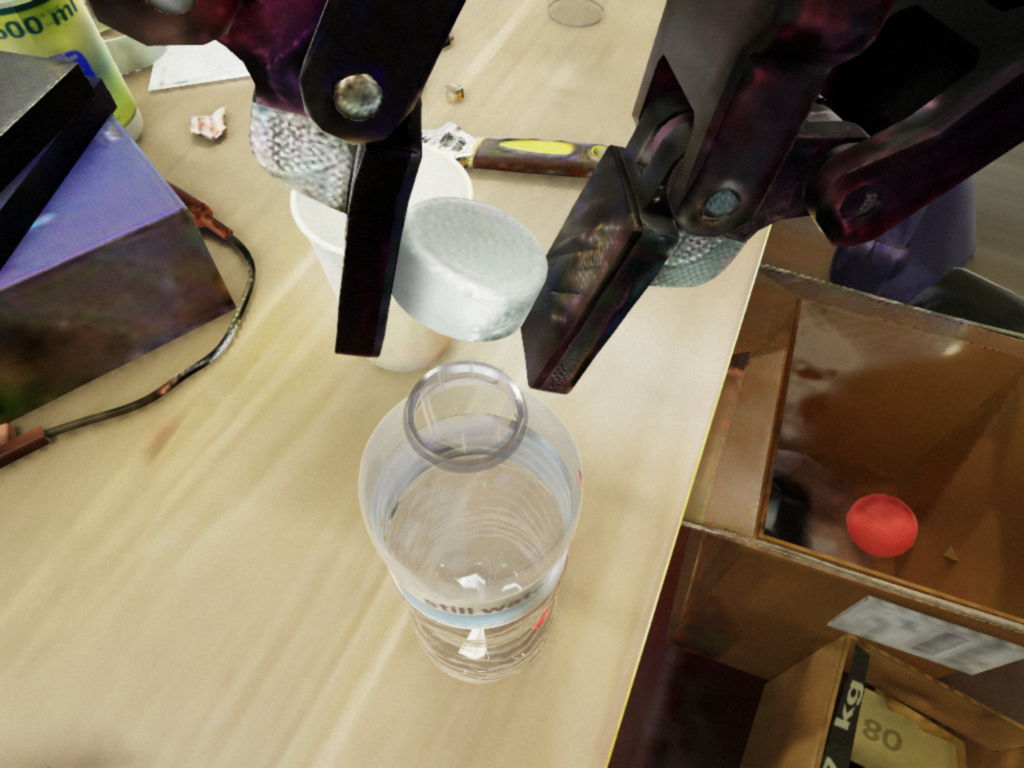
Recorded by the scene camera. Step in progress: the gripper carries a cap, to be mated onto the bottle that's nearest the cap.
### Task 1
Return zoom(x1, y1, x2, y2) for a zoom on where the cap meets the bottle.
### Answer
zoom(310, 180, 630, 500)
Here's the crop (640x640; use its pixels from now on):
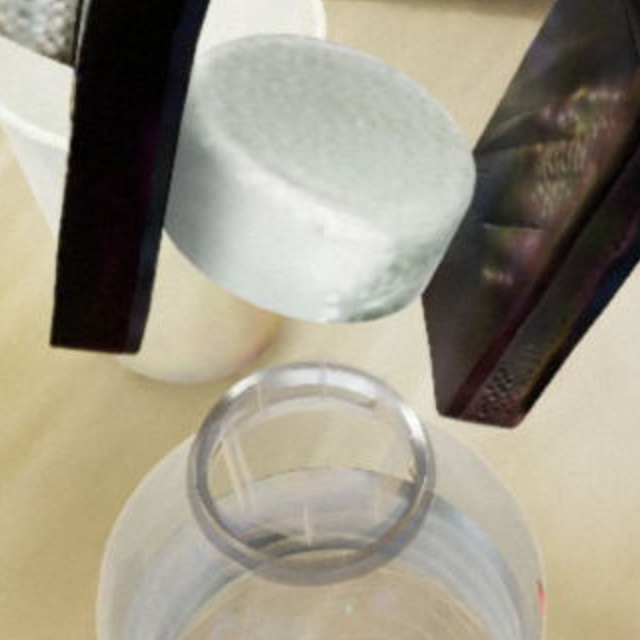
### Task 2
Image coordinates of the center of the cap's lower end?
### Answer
x=297, y=217
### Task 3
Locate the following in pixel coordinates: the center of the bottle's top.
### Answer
x=314, y=428
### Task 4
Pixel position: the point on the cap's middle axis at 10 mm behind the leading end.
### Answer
x=329, y=126
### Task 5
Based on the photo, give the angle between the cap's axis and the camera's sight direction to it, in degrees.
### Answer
53
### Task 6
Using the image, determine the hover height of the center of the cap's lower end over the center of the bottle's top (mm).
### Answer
37
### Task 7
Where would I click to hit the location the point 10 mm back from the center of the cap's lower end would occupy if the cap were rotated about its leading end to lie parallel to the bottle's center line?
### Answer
x=291, y=134
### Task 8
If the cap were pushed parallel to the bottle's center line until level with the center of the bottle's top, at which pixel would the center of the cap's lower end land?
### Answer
x=311, y=441
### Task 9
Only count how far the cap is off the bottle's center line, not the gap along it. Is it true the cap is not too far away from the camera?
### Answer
Yes
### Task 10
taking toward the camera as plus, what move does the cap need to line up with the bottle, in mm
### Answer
-2 mm
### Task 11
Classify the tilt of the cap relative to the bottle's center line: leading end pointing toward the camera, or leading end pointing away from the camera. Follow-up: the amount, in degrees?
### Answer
8° toward
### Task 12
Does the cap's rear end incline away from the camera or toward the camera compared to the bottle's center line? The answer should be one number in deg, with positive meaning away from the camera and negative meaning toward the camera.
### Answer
8
